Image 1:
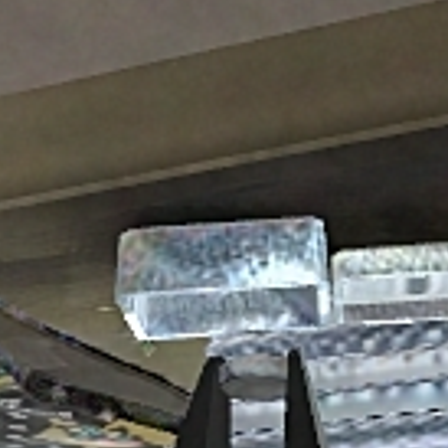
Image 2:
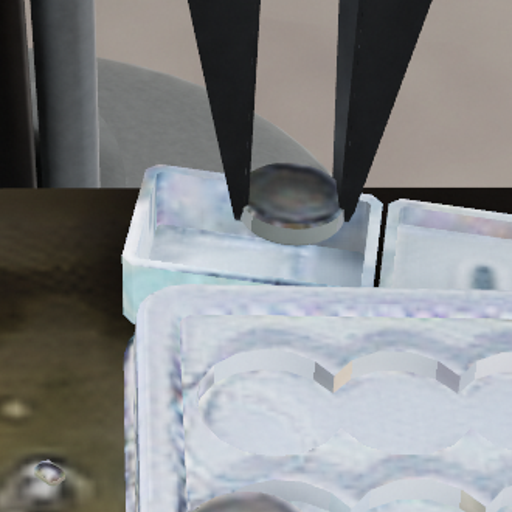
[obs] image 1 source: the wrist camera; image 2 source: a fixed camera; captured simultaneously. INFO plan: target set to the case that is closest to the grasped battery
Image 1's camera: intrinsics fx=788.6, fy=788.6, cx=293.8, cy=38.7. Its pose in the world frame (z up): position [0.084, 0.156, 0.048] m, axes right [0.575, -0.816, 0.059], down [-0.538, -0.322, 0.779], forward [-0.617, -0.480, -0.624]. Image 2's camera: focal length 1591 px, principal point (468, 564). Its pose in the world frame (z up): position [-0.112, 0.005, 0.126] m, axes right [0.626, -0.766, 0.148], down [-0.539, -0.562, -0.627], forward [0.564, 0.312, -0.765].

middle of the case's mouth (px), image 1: (227, 312)
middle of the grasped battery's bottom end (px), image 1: (260, 364)
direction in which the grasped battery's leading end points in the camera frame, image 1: [-0.05, -0.76, 0.65]
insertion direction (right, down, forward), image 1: [-0.06, -0.78, 0.62]
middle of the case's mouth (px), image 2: (256, 228)
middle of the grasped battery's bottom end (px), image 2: (290, 217)
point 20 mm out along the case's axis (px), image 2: (266, 74)
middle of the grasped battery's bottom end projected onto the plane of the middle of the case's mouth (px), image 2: (287, 258)
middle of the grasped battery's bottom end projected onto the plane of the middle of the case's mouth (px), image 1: (259, 321)
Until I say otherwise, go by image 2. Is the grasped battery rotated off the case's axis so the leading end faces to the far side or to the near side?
near side
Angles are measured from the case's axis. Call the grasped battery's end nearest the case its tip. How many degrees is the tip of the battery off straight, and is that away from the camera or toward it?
2°, toward the camera
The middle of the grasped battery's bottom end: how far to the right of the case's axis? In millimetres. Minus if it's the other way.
+3.6
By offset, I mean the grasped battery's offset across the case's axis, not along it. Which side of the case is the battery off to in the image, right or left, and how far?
Right, 3.6 mm
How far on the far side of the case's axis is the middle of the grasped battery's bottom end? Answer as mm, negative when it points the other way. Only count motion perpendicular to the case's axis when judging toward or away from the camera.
-4.6
